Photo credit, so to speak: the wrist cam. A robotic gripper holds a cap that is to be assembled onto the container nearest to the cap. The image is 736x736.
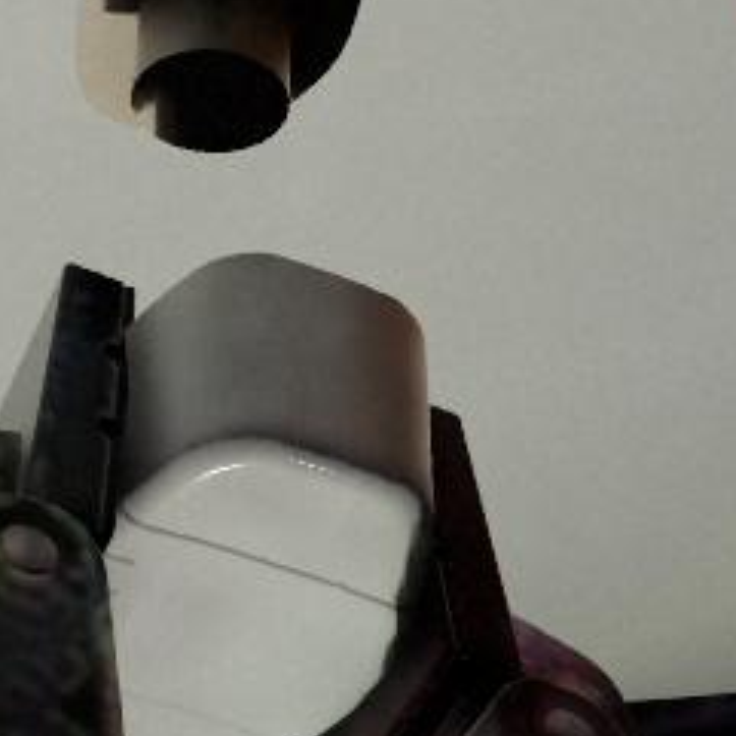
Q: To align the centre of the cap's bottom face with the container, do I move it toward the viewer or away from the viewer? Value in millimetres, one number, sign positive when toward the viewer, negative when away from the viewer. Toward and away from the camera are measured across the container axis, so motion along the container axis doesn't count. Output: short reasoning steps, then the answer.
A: Leading end at (234, 442), container at (210, 104)
Gap along the axis ≈ 42.2 mm
Pushed straight on, it lands at (246, 103)
Its miss has a component of 2.4 px toward the viewer
Scale that way ≈ 5.69 px/mm
Offset = 2.4 / 5.69 = 0.4 mm
Final answer: -0.4
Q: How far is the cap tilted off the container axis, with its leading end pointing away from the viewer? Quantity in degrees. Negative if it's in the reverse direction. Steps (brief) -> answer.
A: If it were straight, the cap would be seen about 64° from end-on
It's seen about 45° from end-on
Its rear end leans 64 - 45 = 19° toward the viewer, so its leading end points away from the viewer
Final answer: +19
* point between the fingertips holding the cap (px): (221, 416)
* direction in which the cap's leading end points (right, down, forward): [0.07, -0.60, 0.80]
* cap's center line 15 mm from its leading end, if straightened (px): (229, 592)
